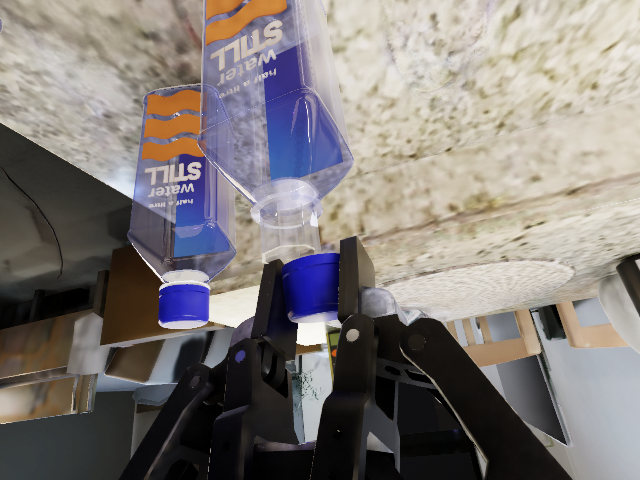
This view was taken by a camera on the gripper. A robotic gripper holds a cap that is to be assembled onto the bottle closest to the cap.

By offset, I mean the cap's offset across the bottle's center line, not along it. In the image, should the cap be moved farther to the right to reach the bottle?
No
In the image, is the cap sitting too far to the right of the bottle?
Yes
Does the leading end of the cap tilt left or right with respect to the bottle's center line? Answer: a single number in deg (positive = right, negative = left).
-1
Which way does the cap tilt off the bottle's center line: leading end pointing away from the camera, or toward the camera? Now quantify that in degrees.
3° toward
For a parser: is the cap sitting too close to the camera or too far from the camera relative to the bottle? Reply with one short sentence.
It is too far from the camera.
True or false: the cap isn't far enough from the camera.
False
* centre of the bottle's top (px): (291, 256)
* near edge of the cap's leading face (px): (317, 254)
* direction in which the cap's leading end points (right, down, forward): [-0.14, -0.92, 0.35]
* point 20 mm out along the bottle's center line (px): (295, 303)
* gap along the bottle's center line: 3.4 mm
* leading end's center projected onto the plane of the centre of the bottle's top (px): (316, 258)
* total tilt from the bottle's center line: 3°
